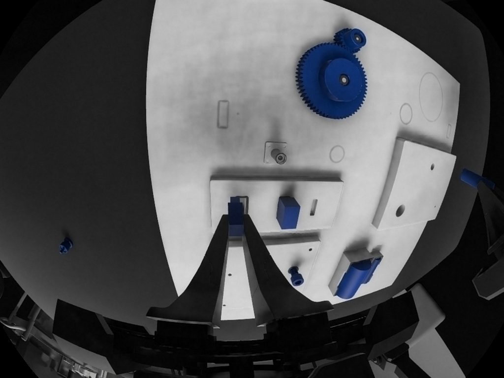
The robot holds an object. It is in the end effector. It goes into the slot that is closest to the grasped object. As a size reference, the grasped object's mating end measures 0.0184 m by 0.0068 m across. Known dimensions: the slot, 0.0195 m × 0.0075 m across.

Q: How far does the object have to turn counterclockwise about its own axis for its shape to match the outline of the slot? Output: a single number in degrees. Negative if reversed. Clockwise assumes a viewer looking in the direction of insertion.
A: -2
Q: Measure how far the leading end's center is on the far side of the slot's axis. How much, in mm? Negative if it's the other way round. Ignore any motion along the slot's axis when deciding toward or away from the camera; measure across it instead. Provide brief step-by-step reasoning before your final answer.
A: Leading end at (234, 207), slot at (241, 208)
Gap along the axis ≈ 11.0 mm
Pushed straight in, it lands at (234, 200)
Its miss has a component of 9.2 px toward the camera
Scale that way ≈ 1.09 px/mm
Offset = 9.2 / 1.09 = 8.4 mm
Answer: -8.4
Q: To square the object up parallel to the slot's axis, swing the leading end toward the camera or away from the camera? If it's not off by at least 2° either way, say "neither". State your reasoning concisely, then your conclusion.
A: Leading end at (234, 207)
20 mm back along its center line: (235, 224)
If it were straight, that would be at (236, 222)
The difference has a component of 1.9 px away from the camera
At about 1.25 px/mm, that's 1.9 / 1.25 = 1.5 mm
Its tail end leans asin(1.5 / 20) = 4° that way, so its leading end points toward the camera
Answer: away
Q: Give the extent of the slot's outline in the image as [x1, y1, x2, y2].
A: [236, 197, 246, 218]
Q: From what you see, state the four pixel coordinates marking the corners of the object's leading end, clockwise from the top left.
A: (230, 196), (239, 196), (239, 217), (230, 217)
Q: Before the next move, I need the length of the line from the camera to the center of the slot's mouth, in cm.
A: 16.0 cm
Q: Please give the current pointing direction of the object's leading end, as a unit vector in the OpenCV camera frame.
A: [-0.10, -0.48, 0.87]
